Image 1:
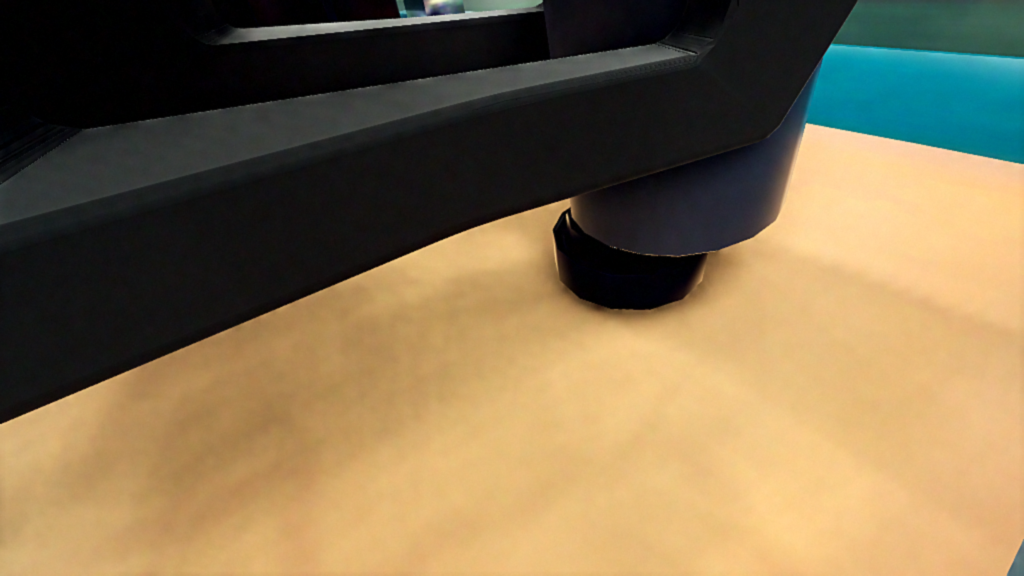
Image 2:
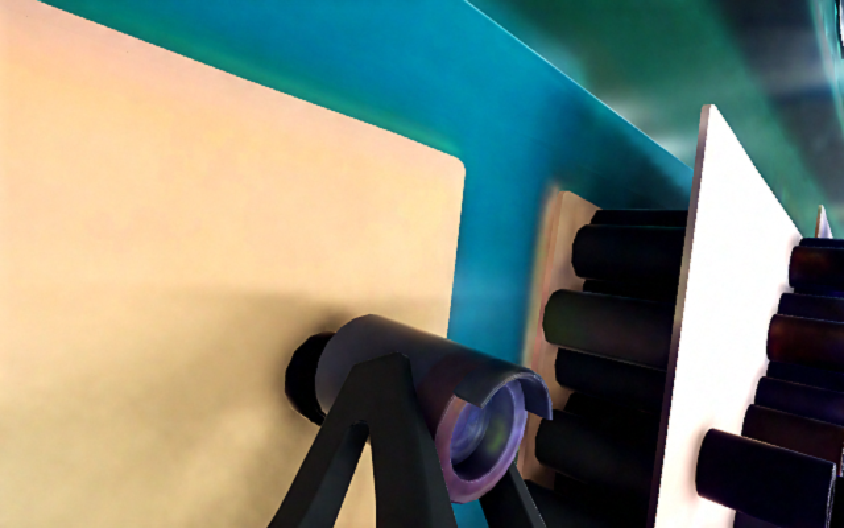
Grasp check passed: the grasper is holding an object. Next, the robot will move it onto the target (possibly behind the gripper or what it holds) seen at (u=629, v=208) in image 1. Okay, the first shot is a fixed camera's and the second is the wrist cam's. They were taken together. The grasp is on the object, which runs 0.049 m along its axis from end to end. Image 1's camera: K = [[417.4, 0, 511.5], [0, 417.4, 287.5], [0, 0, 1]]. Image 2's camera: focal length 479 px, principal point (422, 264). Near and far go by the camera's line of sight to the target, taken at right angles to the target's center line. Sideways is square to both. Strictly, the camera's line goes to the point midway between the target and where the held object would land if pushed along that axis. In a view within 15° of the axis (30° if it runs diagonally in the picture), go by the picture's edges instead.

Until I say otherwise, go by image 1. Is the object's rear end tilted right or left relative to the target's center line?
Left

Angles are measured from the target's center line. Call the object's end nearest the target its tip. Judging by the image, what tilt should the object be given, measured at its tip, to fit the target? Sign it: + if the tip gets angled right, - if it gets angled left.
-4°

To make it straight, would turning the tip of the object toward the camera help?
Yes

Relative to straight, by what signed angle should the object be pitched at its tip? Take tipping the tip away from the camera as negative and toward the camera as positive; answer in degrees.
+2°

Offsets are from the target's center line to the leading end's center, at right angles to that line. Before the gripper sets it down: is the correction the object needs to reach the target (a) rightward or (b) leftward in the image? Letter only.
b
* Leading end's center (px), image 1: (668, 196)
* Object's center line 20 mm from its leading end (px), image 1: (675, 55)
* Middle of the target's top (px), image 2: (346, 384)
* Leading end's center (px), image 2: (363, 368)
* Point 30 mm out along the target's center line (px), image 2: (426, 419)
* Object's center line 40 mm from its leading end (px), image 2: (474, 426)
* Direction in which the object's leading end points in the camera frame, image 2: [-0.67, -0.15, 0.72]
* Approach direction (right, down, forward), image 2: [-0.71, -0.08, 0.70]
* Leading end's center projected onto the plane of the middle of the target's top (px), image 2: (359, 367)
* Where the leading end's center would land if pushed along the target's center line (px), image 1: (667, 205)
